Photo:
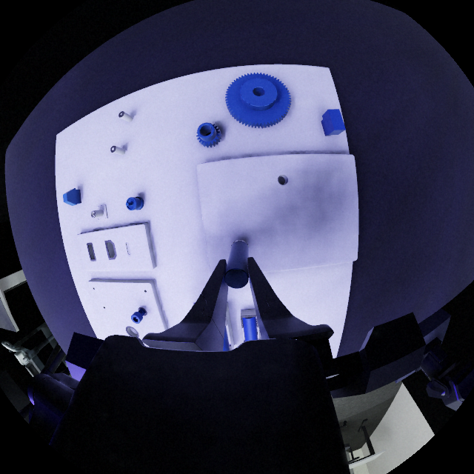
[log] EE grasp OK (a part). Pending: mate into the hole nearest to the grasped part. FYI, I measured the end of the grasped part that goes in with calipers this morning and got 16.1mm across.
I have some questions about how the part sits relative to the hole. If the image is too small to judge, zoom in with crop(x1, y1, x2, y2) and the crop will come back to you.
crop(190, 230, 290, 330)
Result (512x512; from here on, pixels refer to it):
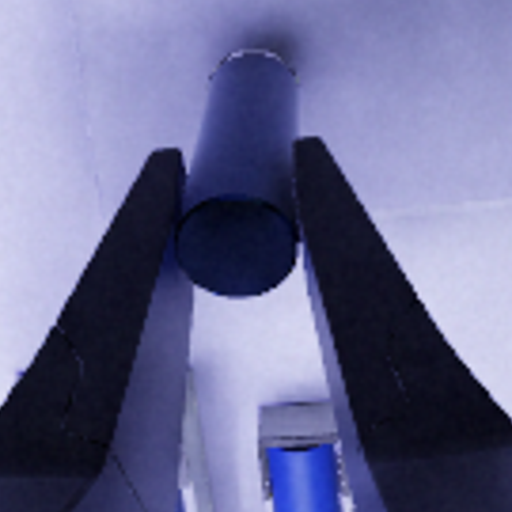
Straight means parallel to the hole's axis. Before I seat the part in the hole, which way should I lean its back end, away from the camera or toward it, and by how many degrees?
Toward the camera, by 8 degrees.
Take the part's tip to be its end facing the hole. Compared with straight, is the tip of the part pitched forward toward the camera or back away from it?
The tip is pitched forward toward the camera.
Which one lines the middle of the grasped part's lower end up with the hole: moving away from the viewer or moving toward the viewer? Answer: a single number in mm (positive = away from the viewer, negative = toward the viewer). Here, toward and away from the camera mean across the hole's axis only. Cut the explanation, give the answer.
1.5
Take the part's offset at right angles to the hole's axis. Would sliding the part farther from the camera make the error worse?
No
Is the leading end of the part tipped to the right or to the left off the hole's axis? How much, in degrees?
Left, 2°
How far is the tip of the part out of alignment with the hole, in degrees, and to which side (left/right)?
2 degrees, left
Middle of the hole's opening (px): (254, 96)
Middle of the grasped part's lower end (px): (253, 95)
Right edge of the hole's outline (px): (300, 105)
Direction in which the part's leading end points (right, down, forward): [0.06, -0.35, 0.94]
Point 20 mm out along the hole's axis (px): (247, 130)
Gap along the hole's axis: 4.4 mm
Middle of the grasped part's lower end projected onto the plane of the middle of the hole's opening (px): (255, 88)
